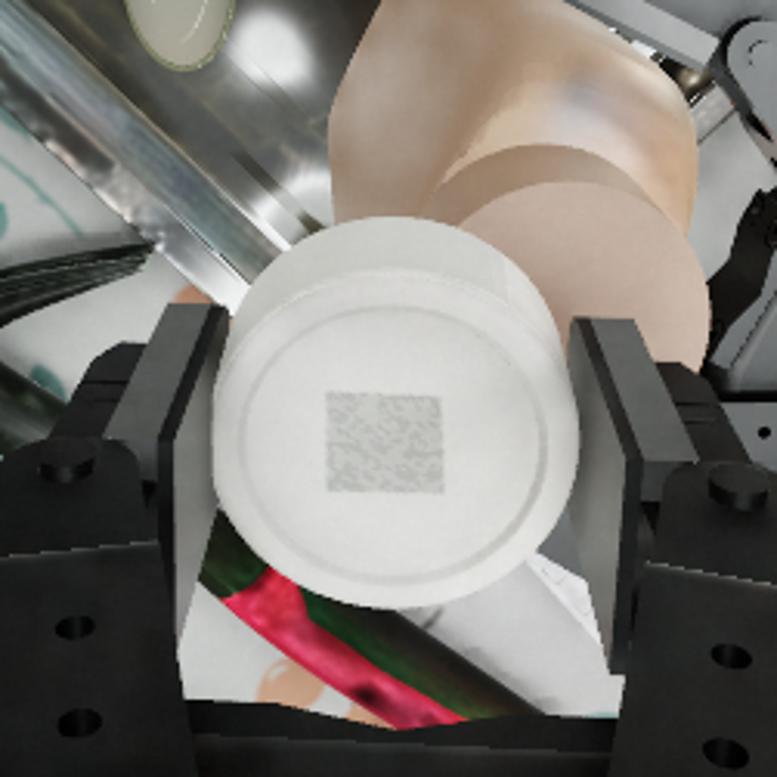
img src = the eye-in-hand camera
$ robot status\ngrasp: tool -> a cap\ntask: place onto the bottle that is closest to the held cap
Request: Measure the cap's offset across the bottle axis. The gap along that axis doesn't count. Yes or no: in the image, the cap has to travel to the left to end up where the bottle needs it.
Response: No
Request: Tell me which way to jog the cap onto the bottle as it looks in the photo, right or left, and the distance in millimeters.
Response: Right, 22 millimeters
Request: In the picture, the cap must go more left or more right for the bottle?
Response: More right
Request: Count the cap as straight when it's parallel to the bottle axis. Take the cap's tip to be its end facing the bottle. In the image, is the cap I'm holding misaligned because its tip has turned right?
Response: Yes
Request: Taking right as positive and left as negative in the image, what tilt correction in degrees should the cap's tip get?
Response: -4°
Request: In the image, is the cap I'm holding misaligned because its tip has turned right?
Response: Yes
